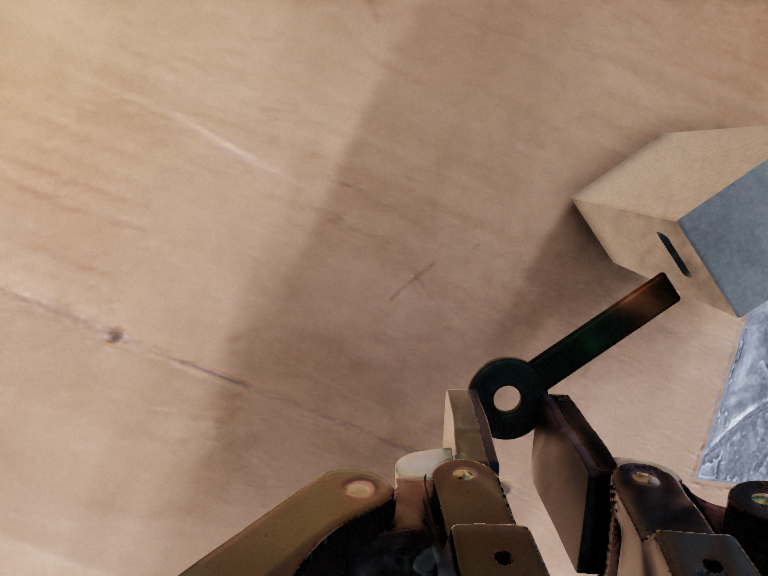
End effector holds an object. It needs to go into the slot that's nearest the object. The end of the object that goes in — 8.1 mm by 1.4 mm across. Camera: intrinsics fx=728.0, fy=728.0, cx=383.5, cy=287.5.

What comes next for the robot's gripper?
Move the object 5.3 mm up in the image and 2.7 mm toward the camera. Then push it straight in.
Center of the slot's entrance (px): (674, 255)
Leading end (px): (673, 285)
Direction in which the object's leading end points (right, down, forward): [0.80, -0.58, -0.11]
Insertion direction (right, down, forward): [0.82, -0.57, -0.09]
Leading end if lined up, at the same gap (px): (660, 264)
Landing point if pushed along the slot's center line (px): (686, 275)
